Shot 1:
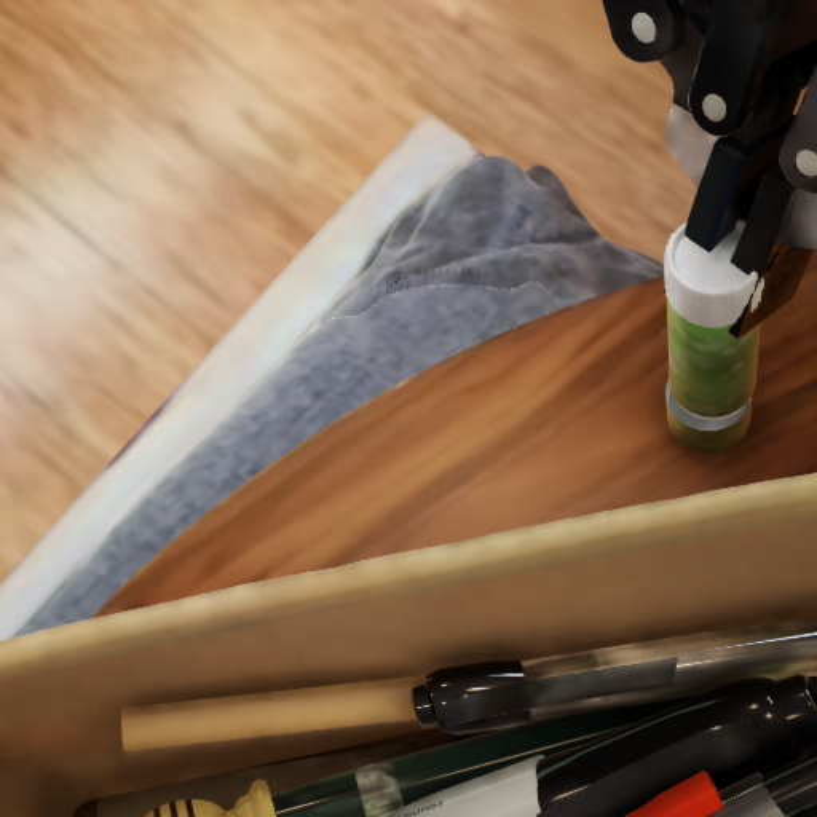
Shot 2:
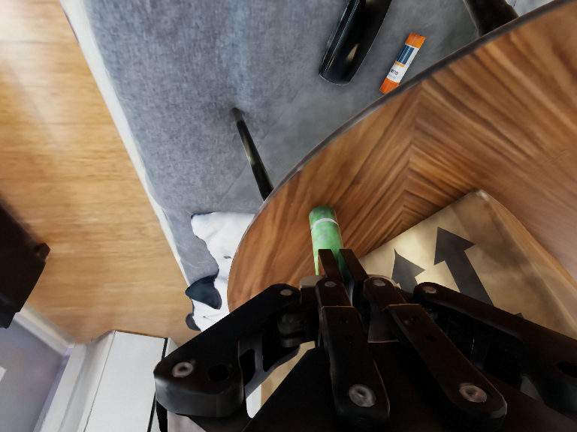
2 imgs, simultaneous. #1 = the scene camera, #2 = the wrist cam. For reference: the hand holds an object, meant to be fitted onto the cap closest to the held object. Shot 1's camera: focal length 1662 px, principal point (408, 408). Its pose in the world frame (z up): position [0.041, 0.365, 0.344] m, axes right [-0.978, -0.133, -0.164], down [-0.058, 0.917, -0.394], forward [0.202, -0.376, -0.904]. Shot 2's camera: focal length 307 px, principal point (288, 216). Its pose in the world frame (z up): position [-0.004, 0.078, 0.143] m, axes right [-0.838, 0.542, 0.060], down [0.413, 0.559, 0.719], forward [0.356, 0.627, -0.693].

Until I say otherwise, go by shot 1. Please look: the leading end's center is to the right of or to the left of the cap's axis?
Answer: right

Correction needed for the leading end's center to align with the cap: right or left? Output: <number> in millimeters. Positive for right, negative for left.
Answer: -0.7

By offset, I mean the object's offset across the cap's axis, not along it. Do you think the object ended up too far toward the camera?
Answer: No

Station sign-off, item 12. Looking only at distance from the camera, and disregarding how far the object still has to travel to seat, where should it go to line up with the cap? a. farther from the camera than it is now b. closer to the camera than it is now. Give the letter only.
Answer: b

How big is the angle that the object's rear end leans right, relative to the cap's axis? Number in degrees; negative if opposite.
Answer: +1.1

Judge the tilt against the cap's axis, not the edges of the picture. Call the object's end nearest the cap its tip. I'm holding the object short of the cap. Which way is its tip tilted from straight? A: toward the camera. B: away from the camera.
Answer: A
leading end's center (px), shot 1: (712, 389)
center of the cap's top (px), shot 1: (708, 401)
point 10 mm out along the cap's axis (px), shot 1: (708, 382)
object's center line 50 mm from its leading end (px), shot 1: (717, 265)
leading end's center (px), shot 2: (324, 226)
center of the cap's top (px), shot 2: (324, 224)
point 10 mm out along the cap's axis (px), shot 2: (326, 235)
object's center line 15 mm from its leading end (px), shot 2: (327, 243)
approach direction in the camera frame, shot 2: [-0.06, -0.72, 0.69]
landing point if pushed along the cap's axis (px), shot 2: (323, 222)
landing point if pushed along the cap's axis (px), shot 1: (712, 395)

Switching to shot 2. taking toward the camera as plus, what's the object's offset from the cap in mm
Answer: +1.5 mm

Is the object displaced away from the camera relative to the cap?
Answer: No
